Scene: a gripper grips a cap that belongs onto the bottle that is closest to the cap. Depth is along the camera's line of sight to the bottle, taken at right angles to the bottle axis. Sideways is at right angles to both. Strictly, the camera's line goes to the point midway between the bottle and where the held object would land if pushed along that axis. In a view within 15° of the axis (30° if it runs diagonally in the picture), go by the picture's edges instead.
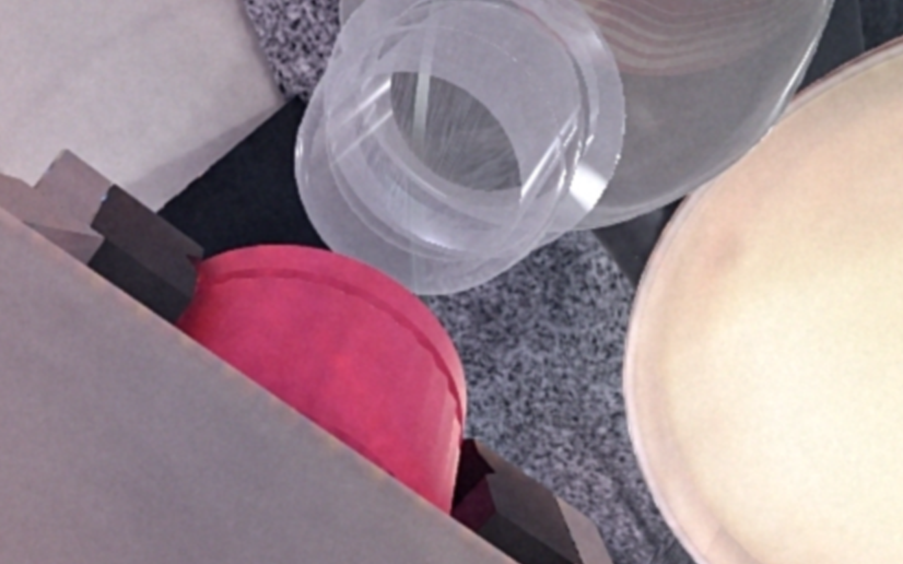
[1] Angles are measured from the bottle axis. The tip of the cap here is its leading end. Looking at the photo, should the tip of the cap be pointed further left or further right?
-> It should be pointed further right.

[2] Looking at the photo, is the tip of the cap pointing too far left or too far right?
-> It's pointing too far left.

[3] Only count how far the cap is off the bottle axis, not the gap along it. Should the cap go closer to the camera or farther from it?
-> Closer

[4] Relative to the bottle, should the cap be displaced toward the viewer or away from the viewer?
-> Toward the viewer
